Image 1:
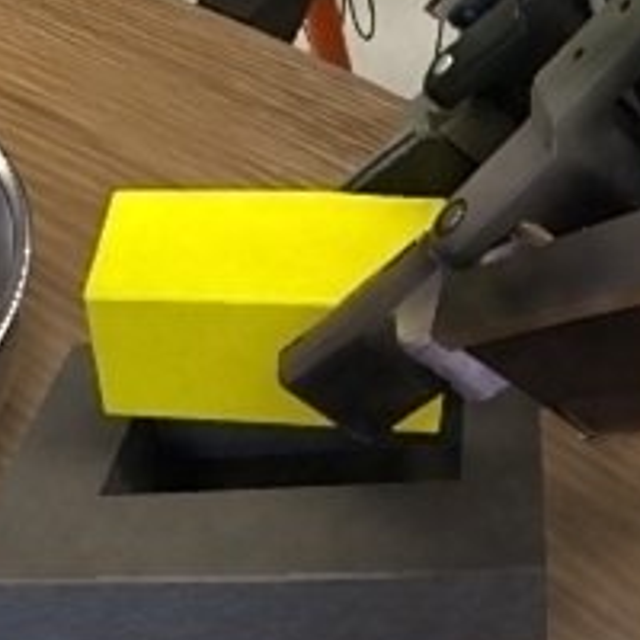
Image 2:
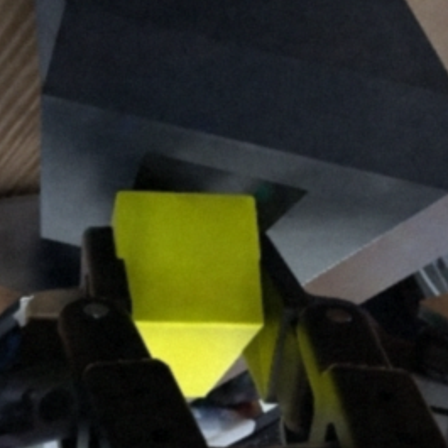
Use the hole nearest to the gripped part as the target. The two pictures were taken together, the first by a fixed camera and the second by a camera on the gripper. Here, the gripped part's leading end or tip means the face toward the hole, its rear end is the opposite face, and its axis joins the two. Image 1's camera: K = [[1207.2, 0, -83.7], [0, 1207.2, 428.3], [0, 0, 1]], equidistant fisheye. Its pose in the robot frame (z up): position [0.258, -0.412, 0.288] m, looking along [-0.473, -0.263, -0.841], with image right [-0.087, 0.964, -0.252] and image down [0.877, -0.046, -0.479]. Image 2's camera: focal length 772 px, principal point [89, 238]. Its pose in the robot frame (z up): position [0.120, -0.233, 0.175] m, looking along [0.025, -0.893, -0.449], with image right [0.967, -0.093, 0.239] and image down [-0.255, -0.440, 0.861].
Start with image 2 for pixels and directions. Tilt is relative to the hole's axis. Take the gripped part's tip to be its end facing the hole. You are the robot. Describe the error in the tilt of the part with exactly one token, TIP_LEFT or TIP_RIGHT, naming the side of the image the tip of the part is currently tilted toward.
TIP_LEFT
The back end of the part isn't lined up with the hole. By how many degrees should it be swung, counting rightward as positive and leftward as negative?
-13°
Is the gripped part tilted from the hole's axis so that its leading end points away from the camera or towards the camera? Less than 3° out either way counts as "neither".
Away
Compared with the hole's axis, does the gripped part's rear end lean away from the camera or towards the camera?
Towards
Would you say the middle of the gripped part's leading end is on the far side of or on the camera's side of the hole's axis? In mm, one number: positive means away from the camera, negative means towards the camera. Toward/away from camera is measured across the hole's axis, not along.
0.2
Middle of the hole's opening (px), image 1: [287, 430]
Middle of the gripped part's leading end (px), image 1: [278, 367]
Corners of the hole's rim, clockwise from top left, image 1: [143, 390], [464, 366], [461, 479], [98, 496]
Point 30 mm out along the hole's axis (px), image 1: [257, 286]
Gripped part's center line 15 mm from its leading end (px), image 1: [275, 306]
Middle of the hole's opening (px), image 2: [196, 216]
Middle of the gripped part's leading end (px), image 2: [164, 249]
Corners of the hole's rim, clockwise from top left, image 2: [145, 151], [309, 190], [233, 263], [115, 235]
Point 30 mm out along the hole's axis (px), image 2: [172, 334]
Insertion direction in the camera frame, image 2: [0.22, -0.94, 0.27]
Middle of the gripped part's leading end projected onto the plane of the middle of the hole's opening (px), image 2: [172, 211]
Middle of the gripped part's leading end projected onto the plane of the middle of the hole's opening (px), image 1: [287, 412]
